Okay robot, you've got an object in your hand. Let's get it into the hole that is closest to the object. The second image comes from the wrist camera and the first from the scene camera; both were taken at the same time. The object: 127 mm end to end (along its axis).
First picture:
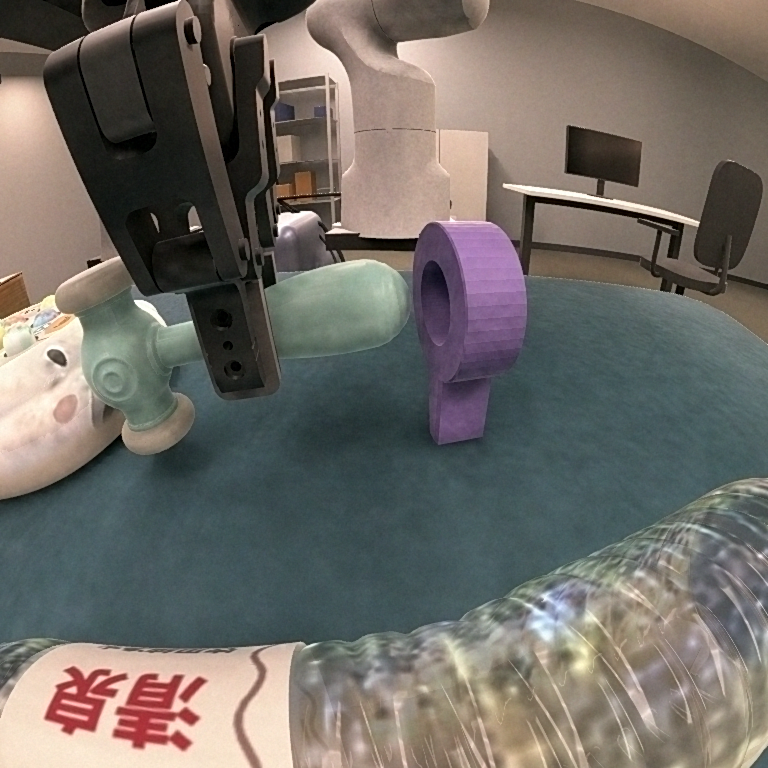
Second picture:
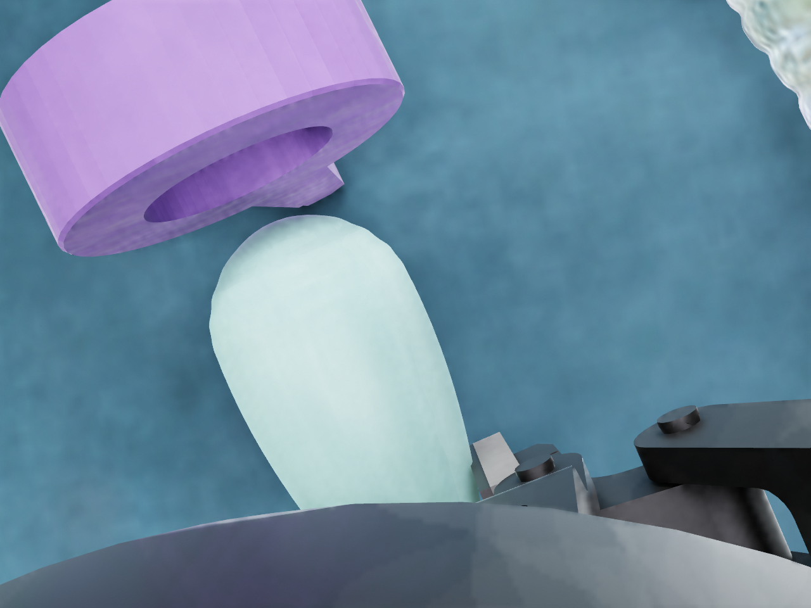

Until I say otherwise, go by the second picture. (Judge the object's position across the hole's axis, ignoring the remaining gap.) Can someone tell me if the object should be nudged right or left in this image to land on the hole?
It should be nudged left.
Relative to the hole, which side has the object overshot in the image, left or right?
Right
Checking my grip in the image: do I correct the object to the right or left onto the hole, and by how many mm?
Left, 1.0 mm
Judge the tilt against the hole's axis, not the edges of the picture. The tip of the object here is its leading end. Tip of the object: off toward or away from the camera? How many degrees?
Toward, 6°
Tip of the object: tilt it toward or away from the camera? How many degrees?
Away, 6°
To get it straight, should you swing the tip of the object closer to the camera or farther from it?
farther
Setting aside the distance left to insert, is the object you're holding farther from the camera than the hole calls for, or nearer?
Nearer
